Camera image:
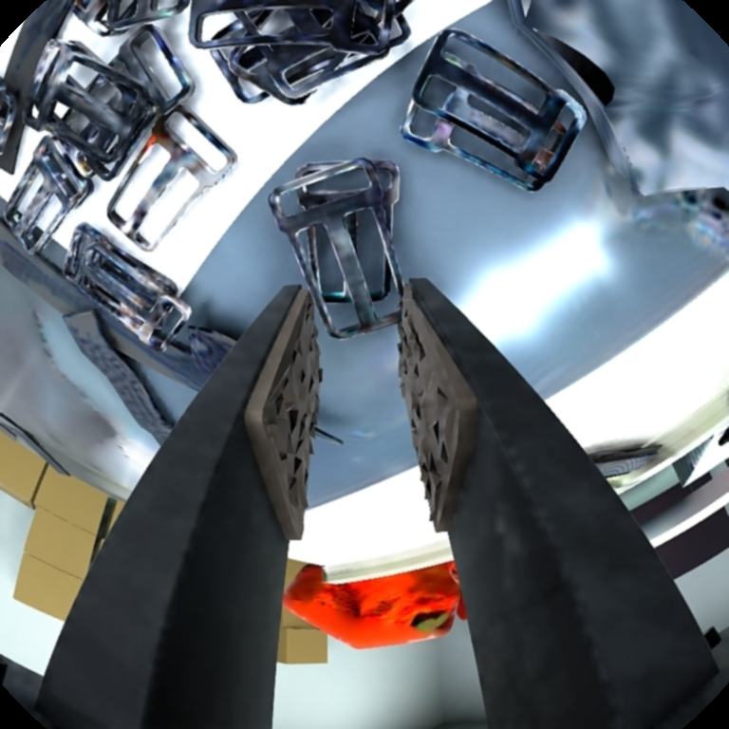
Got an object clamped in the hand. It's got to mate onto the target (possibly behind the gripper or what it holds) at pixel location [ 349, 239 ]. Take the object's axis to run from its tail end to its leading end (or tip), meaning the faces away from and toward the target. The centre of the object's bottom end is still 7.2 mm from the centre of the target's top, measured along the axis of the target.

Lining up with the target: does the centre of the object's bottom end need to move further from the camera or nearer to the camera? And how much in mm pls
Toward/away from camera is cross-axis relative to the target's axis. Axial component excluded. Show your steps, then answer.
Leading end at (346, 252), target at (349, 239)
Gap along the axis ≈ 7.2 mm
Pushed straight on, it lands at (346, 239)
Its miss has a component of 0.7 px further from the camera
Scale that way ≈ 3.99 px/mm
Offset = 0.7 / 3.99 = 0.2 mm
So: nearer, 0.2 mm
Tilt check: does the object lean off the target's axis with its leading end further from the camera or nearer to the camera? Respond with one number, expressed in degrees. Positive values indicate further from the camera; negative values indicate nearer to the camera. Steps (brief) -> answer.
Leading end at (346, 252)
10 mm back along its center line: (345, 262)
If it were straight, that would be at (345, 276)
The difference has a component of 12.4 px nearer to the camera
At about 4.82 px/mm, that's 12.4 / 4.82 = 2.6 mm
Its tail end leans asin(2.6 / 10) = 15° that way, so its leading end points further from the camera
So: 15
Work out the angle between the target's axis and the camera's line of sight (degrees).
23°
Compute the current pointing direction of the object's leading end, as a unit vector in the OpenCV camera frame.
[-0.04, -0.49, 0.87]
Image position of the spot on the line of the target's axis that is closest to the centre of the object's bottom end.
(349, 252)
